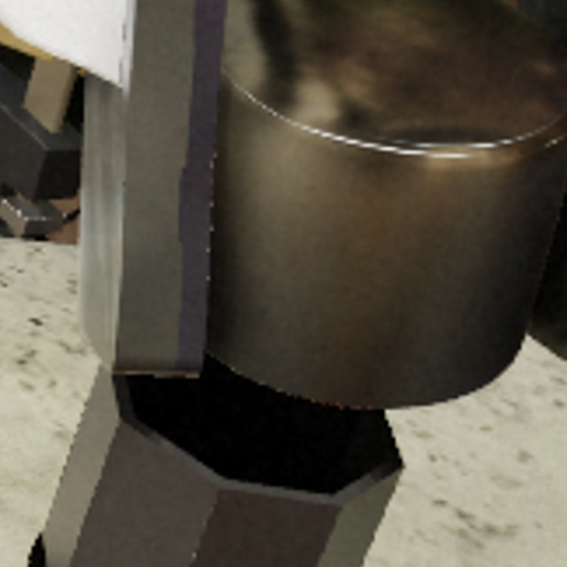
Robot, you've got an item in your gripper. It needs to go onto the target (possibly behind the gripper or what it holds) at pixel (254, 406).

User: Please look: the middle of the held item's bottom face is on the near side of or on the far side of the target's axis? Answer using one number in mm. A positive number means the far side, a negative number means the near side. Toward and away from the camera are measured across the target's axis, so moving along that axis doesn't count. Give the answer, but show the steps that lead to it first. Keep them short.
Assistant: Bottom at (342, 294), target at (254, 406)
Gap along the axis ≈ 11.0 mm
Pushed straight on, it lands at (303, 392)
Its miss has a component of 31.0 px to the far side
Scale that way ≈ 5.56 px/mm
Offset = 31.0 / 5.56 = 5.6 mm
So: 5.6
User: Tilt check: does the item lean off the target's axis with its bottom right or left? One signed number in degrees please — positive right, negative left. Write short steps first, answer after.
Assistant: Bottom at (342, 294)
20 mm back along its center line: (384, 103)
If it were straight, that would be at (418, 102)
The difference has a component of 31.5 px left
At about 11.69 px/mm, that's 31.5 / 11.69 = 2.7 mm
Its tail end leans asin(2.7 / 20) = 8° that way, so its bottom points right
So: 8
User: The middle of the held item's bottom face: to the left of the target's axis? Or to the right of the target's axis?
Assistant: right
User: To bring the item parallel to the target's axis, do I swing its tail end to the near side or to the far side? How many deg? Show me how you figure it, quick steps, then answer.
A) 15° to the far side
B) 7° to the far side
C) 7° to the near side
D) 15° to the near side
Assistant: If it were straight, the item would be seen about 63° from end-on
It's seen about 56° from end-on
Its tail end leans 63 - 56 = 7° to the near side, so its bottom points to the far side
So: B
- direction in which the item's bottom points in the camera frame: [-0.19, 0.80, 0.57]
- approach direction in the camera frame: [-0.34, 0.81, 0.48]
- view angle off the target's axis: 59°
